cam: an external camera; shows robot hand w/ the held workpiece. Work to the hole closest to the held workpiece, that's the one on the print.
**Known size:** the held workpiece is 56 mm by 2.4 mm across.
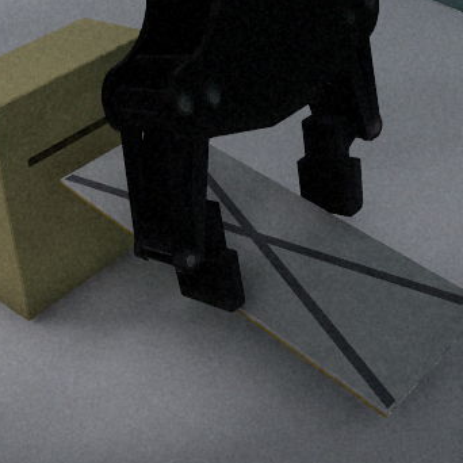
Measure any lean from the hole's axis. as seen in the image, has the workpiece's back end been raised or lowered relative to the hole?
it's been lowered.
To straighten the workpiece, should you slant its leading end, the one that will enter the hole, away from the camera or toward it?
away
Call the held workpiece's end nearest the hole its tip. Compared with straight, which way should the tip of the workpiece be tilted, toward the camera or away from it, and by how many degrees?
Away from the camera, 6.2°
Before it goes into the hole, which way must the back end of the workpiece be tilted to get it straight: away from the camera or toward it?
The back end must be tilted 6.2° toward the camera.
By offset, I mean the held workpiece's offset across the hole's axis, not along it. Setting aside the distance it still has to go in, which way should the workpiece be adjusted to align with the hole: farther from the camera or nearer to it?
Nearer
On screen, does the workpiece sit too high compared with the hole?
No
